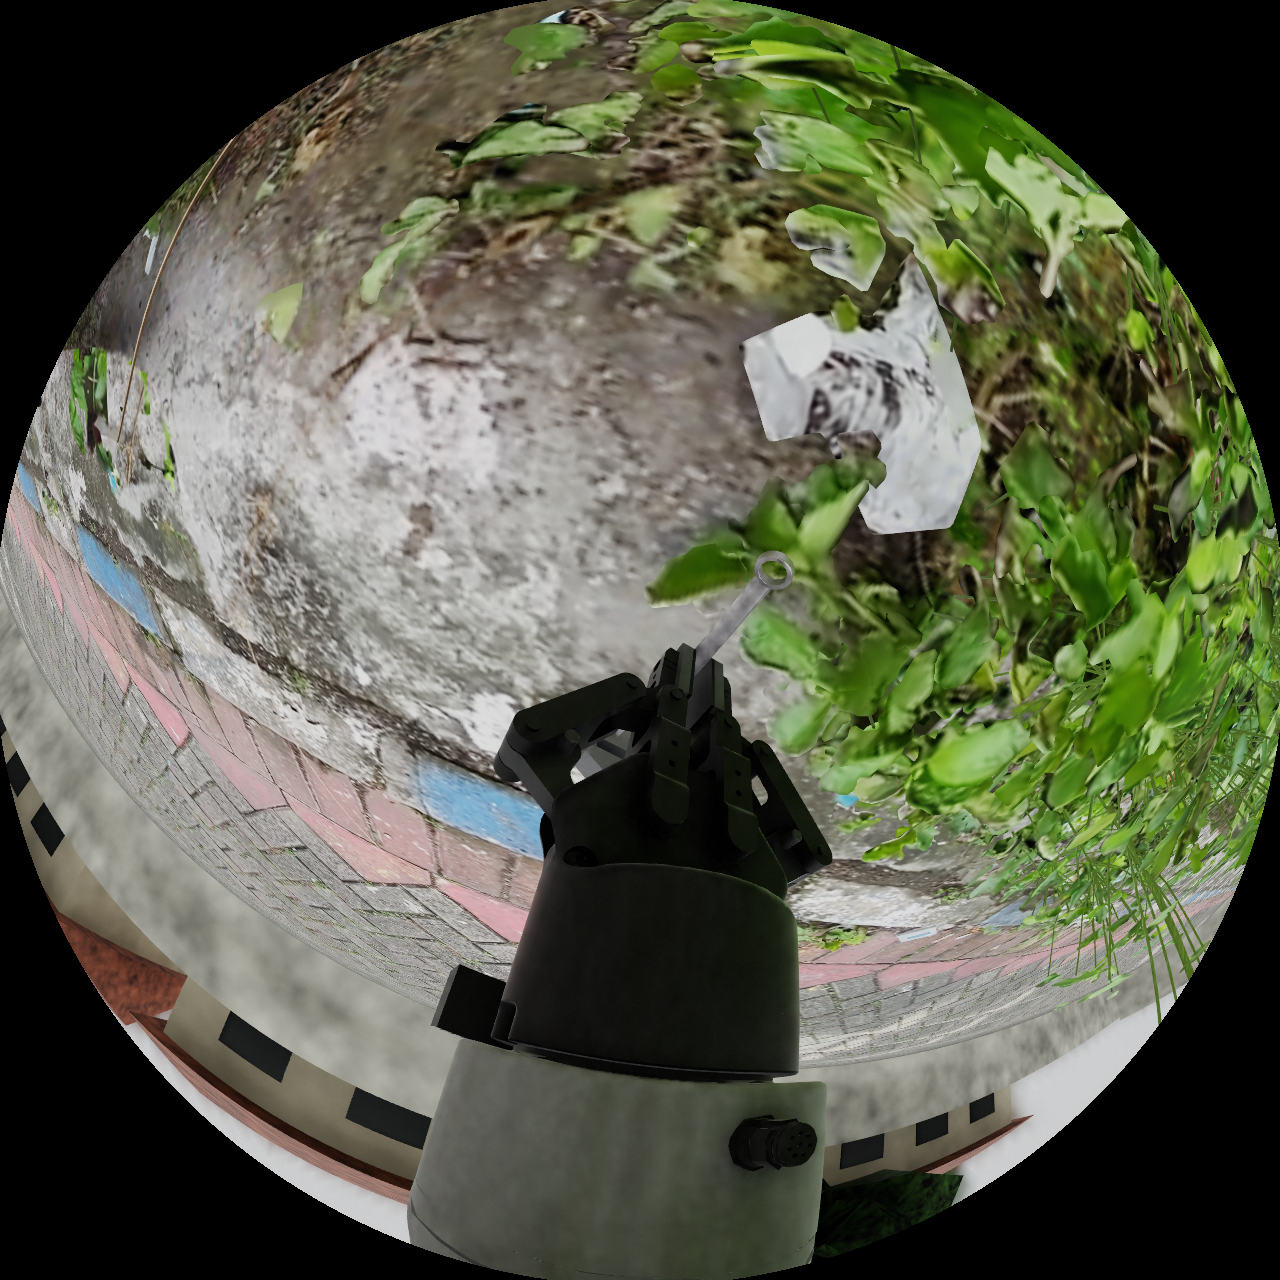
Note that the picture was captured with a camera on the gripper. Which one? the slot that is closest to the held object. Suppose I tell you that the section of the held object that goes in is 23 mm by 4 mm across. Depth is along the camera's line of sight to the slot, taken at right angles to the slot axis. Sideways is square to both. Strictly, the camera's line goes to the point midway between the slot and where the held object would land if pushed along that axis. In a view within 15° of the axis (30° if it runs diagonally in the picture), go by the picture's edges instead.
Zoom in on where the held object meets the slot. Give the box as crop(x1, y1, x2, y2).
crop(570, 690, 670, 790)
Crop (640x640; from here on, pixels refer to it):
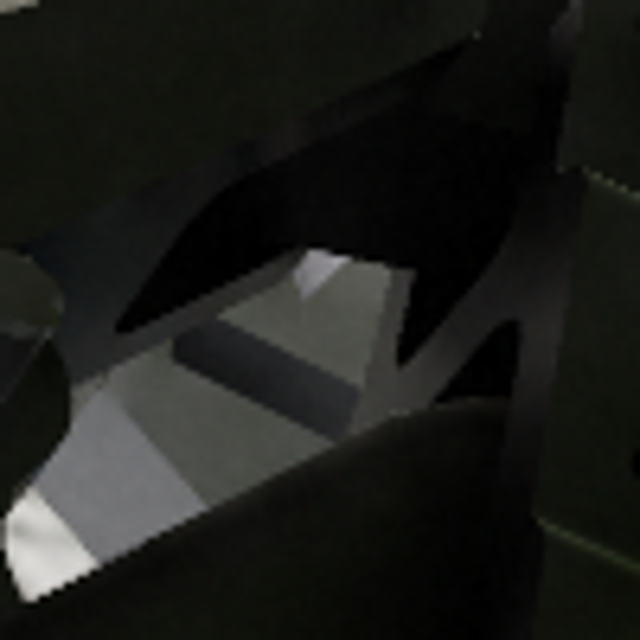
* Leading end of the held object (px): (360, 321)
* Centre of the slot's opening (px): (297, 390)
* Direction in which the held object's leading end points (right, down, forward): [-0.45, 0.64, 0.63]
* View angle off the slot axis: 43°
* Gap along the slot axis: 15.1 mm
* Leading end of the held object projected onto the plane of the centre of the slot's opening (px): (286, 402)
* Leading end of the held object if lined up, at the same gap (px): (371, 309)
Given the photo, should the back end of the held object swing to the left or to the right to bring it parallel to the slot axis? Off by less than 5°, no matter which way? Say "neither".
neither
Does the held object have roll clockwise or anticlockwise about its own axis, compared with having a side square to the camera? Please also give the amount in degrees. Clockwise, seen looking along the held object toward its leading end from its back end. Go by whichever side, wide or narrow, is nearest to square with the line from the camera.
Anticlockwise, 10°
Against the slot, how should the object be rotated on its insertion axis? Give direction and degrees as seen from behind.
Anticlockwise 11°
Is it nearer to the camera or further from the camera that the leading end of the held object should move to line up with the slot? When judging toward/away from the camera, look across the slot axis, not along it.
Further
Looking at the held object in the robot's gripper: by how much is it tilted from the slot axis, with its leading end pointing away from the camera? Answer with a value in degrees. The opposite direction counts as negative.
5
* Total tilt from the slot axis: 5°
